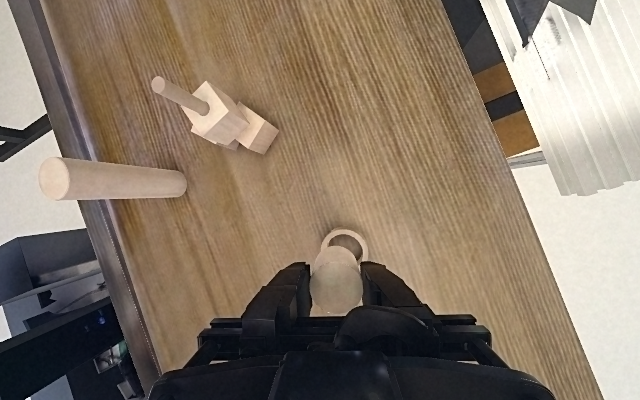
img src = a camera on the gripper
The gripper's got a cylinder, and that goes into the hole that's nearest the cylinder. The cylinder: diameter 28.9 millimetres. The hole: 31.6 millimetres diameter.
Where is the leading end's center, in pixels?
(335, 266)
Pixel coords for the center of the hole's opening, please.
(343, 252)
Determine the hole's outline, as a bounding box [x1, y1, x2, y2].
[325, 234, 362, 271]
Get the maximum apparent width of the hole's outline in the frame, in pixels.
38 px
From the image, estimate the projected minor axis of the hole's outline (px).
36 px
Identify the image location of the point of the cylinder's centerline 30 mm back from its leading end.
(336, 288)
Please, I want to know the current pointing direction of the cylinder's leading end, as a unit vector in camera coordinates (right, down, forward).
[0.08, -0.05, 1.00]
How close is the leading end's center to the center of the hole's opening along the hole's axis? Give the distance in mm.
Hard to tell from this far: roughly 31 to 50 mm. A closer look would settle it.
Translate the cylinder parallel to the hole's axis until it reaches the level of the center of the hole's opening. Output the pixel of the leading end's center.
(341, 250)
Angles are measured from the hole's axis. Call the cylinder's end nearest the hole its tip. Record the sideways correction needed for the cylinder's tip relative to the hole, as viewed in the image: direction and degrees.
Right, 7°
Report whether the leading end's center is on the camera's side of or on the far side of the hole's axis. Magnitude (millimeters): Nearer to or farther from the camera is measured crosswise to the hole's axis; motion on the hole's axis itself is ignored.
camera's side, 1.0 mm
